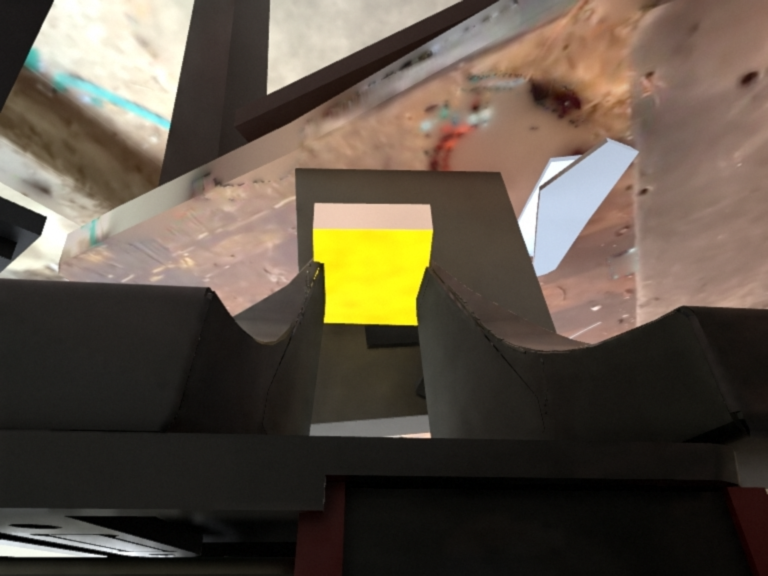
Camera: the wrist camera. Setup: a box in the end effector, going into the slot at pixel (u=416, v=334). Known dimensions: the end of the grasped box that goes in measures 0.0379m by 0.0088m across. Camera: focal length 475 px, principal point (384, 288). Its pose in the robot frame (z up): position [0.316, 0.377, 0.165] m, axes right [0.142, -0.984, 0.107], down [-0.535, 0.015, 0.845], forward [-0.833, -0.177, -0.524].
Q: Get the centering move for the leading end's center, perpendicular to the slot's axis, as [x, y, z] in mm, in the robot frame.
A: [0.0, -18.7, 4.9]
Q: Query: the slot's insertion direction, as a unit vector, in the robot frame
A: [-1.00, 0.00, 0.00]
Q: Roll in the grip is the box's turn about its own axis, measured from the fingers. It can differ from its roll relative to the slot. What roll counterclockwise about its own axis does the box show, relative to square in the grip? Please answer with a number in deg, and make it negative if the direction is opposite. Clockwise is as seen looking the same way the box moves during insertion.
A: 2
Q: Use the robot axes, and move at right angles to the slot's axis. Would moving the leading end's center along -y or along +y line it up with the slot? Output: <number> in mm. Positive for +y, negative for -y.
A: -18.7
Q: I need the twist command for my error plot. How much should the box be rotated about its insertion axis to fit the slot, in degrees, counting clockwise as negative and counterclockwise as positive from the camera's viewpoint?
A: 5°
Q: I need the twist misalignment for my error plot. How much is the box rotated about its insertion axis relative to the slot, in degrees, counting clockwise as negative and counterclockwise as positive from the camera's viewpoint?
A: -5°
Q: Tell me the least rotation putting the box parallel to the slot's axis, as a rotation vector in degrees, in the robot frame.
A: [0, 0, -1]
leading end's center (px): (369, 312)
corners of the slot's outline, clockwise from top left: (364, 325), (463, 321), (468, 343), (367, 349)
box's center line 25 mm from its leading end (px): (376, 273)
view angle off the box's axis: 30 degrees
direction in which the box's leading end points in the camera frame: [-0.13, 0.53, 0.84]
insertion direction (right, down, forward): [-0.14, 0.53, 0.83]
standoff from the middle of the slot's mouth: 8.8 mm
